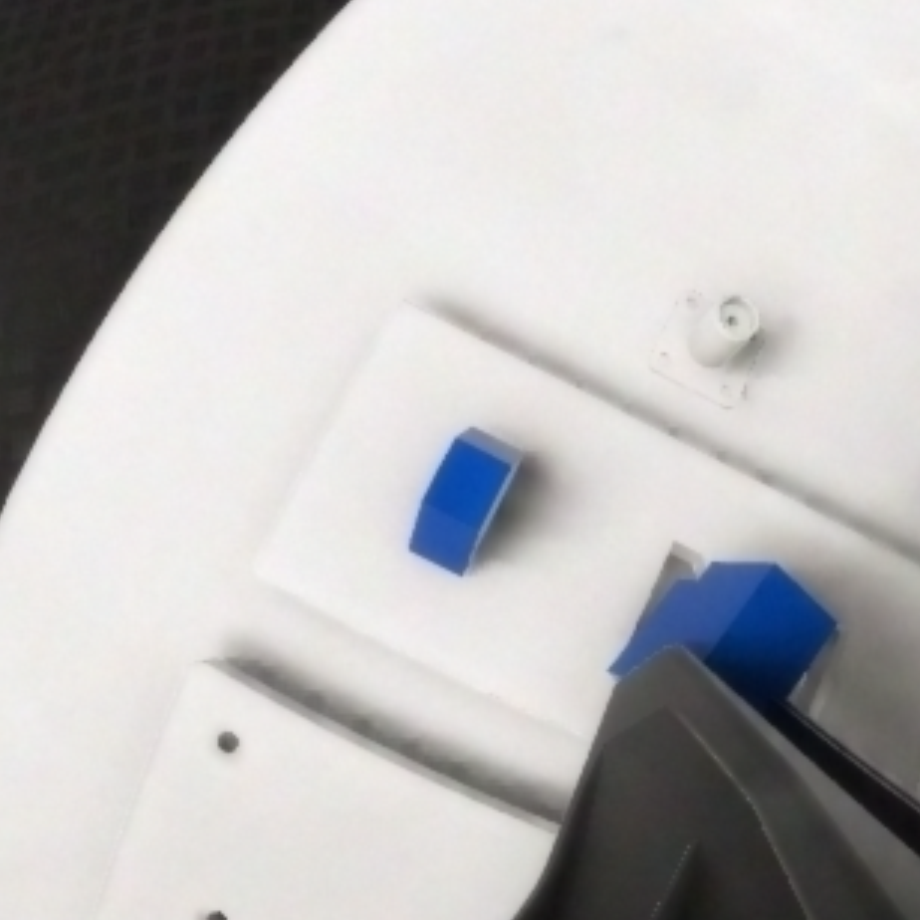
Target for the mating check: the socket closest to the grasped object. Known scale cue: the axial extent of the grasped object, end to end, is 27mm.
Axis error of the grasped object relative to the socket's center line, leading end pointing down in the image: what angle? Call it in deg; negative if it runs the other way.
-5
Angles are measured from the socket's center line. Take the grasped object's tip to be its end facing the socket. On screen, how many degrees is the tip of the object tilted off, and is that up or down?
5°, up
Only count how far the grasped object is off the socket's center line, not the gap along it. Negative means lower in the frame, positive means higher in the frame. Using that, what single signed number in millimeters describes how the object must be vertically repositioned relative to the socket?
+5.2 mm
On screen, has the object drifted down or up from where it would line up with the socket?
Down
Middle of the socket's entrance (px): (679, 607)
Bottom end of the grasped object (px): (663, 642)
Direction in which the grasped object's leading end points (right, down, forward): [-0.39, 0.11, 0.91]
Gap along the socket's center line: 9.3 mm
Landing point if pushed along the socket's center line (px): (648, 640)
